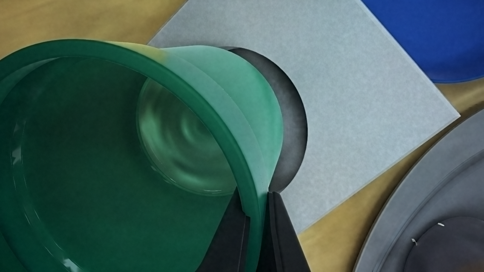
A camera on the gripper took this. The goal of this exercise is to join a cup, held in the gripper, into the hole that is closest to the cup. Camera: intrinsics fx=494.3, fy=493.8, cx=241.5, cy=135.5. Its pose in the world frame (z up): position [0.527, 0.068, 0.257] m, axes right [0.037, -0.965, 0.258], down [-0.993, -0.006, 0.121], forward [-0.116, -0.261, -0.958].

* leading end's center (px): (207, 124)
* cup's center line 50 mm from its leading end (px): (148, 169)
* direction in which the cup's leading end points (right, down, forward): [0.26, -0.27, 0.93]
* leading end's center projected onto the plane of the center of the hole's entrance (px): (212, 122)
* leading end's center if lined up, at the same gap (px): (221, 131)
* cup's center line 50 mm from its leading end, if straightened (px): (134, 146)
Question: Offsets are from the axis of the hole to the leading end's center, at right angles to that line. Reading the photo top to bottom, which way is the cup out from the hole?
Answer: Toward the top
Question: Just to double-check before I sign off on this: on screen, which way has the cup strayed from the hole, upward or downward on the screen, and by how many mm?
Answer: Upward, 4.1 mm
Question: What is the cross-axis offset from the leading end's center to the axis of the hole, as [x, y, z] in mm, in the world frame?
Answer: [-2.2, -4.8, 3.1]
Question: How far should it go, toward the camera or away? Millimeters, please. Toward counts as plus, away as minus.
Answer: +4.6 mm
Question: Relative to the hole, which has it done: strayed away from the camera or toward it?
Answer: away
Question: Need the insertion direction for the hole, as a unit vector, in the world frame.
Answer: [0.05, -0.56, -0.82]
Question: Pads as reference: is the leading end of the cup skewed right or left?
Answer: right
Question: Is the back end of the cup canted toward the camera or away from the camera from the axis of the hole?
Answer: toward
